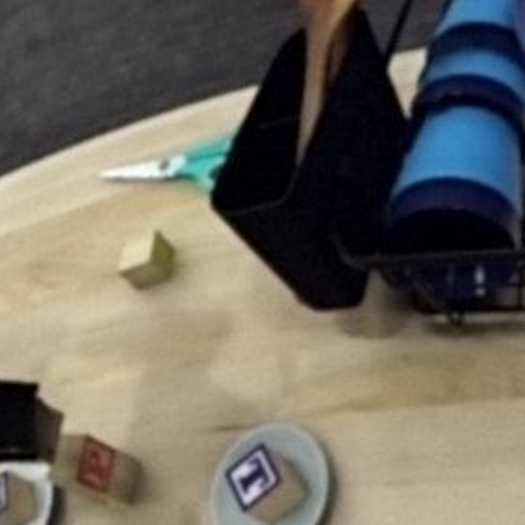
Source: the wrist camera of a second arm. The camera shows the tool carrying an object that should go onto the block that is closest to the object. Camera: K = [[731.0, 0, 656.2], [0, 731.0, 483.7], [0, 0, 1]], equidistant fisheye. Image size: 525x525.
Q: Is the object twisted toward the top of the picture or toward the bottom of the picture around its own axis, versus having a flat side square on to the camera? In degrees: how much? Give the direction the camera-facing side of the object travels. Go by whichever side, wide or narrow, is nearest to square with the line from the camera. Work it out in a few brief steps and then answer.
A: Across its leading end, its midline runs from (38, 465) to (49, 414)
Square to the camera, that would run from (34, 464) to (53, 415)
So it's rolled about 15° toward the top of the picture
Answer: 15 deg up
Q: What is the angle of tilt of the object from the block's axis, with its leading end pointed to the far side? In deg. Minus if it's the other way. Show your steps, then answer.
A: If it were straight, the object would be seen about 52° from end-on
It's seen about 50° from end-on
Its back end leans 52 - 50 = 2° to the near side, so its leading end points to the far side
Answer: +2
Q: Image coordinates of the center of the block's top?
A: (65, 456)
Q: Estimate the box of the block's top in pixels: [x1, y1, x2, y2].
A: [45, 433, 87, 480]
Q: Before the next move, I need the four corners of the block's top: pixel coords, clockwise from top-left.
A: (56, 433), (87, 433), (76, 480), (45, 479)
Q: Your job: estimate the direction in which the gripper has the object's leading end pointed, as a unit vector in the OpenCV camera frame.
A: [-0.01, 0.26, 0.97]
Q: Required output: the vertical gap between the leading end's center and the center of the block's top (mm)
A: 19.1
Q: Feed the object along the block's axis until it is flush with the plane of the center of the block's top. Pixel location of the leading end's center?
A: (64, 450)
